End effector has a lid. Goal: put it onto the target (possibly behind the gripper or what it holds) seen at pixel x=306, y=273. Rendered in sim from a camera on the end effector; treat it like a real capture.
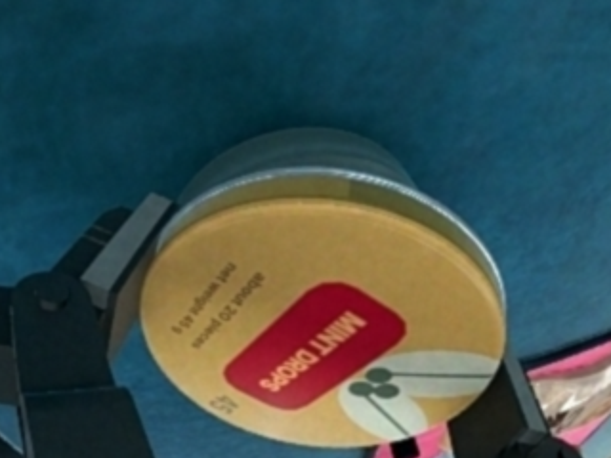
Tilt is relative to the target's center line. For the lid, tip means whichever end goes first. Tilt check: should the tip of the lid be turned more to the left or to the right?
left
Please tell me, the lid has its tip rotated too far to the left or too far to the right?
Too far to the right.
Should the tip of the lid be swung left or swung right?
It should be swung left.
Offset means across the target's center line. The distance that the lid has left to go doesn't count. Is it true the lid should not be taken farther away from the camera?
No
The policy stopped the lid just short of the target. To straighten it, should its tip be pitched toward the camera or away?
Its tip should be pitched toward the camera.
